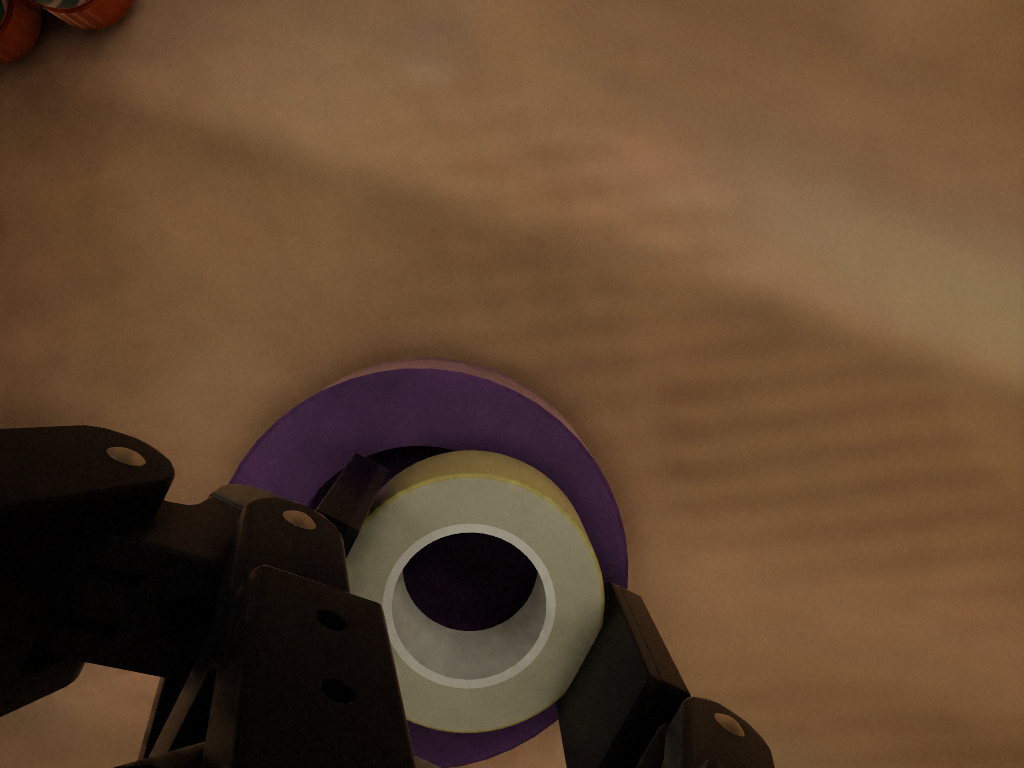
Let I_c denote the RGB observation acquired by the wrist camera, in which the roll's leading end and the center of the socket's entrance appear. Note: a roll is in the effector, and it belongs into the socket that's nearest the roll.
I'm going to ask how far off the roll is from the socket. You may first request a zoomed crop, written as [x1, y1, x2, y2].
[170, 148, 790, 768]
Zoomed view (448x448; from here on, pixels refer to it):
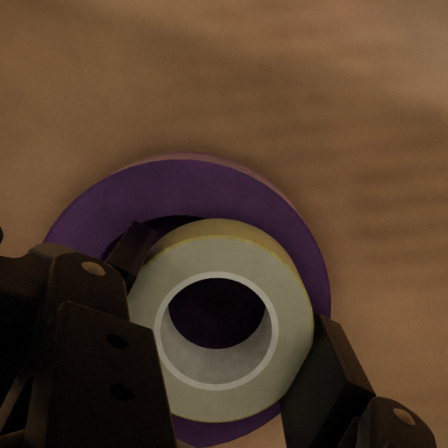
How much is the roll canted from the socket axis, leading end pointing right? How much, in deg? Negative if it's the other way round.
-1
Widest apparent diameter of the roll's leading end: 173 px
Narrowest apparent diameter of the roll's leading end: 165 px
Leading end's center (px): (217, 302)
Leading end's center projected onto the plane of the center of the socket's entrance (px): (217, 300)
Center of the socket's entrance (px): (181, 310)
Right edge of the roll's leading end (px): (301, 312)
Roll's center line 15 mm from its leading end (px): (216, 326)
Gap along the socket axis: 1.6 mm
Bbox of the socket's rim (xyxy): [83, 215, 277, 400]
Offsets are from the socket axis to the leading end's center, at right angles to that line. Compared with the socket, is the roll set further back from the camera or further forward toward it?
Further forward
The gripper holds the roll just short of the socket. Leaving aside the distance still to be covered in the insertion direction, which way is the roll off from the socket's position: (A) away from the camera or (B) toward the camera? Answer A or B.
B
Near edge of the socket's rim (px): (193, 216)
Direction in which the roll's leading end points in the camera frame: [-0.05, -0.13, 0.99]
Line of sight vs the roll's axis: 21°
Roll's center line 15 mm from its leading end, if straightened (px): (215, 325)
